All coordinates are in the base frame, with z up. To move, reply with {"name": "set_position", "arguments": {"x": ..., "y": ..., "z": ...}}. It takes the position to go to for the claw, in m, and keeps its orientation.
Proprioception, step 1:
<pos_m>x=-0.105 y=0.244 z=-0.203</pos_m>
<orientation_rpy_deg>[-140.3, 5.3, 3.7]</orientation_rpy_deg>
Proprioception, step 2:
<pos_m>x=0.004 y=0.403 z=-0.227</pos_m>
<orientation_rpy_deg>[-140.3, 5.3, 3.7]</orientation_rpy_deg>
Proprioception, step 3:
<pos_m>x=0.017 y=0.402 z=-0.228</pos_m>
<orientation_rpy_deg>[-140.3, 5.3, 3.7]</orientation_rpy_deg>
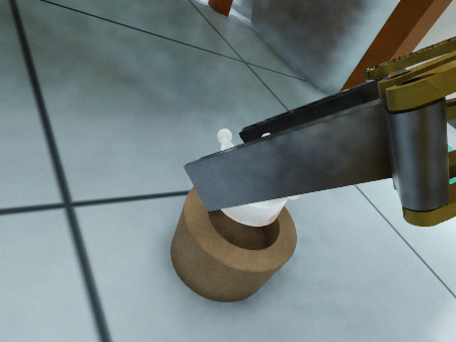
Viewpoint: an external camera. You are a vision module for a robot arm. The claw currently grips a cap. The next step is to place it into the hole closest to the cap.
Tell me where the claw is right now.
x=0.017 y=0.402 z=-0.228
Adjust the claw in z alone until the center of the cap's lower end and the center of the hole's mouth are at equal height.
{"name": "set_position", "arguments": {"x": 0.017, "y": 0.402, "z": -0.237}}
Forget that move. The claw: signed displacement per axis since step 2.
x=0.013 y=-0.001 z=-0.001
